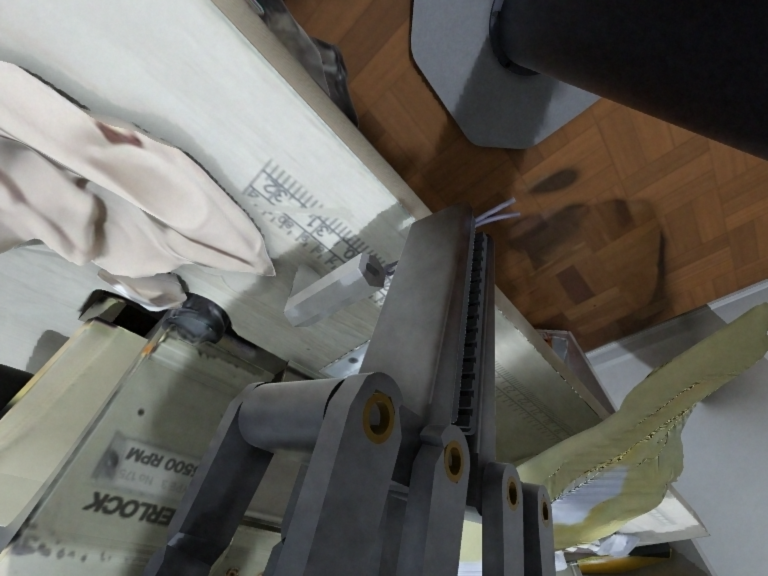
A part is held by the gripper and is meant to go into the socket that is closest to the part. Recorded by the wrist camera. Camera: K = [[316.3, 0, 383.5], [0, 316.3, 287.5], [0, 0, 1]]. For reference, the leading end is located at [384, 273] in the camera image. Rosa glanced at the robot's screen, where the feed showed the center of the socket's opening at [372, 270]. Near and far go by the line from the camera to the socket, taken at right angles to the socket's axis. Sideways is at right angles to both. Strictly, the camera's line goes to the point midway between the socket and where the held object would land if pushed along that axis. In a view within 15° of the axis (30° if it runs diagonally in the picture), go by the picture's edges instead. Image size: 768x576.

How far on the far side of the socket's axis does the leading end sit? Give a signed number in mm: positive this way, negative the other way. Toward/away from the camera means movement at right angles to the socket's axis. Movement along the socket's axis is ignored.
0.4
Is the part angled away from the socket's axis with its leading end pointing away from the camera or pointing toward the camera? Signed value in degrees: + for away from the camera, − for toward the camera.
-7
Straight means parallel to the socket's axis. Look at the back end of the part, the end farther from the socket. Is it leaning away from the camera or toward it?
Away
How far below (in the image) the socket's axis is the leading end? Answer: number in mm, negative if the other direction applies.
3.2
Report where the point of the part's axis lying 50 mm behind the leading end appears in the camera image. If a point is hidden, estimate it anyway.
[513, 203]
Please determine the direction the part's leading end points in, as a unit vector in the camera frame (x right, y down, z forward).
[-0.78, 0.40, 0.49]
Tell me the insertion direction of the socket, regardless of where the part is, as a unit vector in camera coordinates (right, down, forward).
[-0.72, 0.37, 0.59]
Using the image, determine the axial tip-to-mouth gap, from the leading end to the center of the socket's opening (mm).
3.9 mm
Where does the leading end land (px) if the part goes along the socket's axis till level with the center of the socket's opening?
[377, 277]
